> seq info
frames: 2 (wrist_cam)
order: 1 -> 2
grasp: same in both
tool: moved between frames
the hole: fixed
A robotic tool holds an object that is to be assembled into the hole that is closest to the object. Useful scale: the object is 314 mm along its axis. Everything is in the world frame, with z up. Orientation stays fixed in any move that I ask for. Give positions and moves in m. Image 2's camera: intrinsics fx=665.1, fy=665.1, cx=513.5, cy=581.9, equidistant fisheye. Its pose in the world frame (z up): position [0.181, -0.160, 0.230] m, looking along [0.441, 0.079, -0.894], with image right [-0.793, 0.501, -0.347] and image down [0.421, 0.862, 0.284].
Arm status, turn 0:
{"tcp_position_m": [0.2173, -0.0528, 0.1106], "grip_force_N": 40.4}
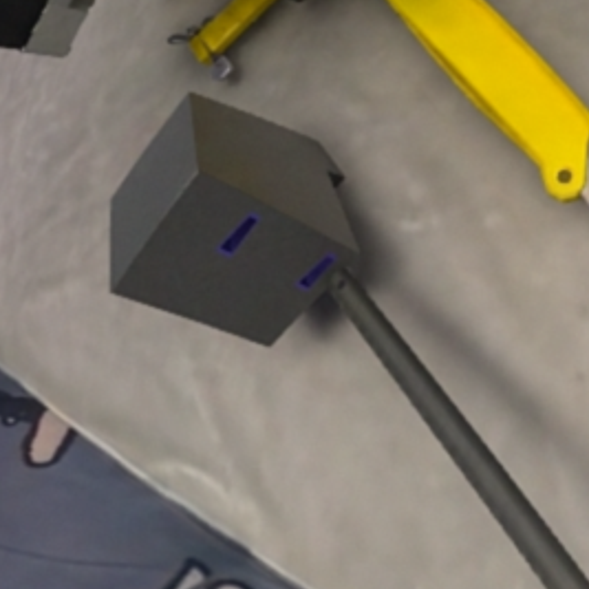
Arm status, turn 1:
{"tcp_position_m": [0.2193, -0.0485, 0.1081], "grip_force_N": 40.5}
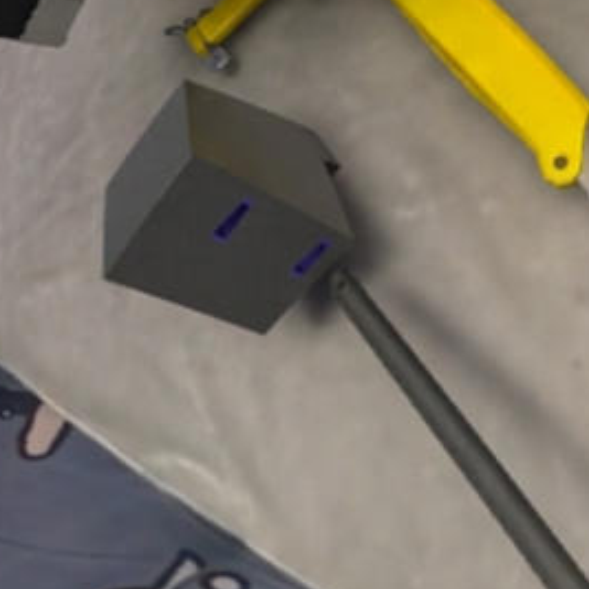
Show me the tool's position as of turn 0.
[0.2173, -0.0528, 0.1106]
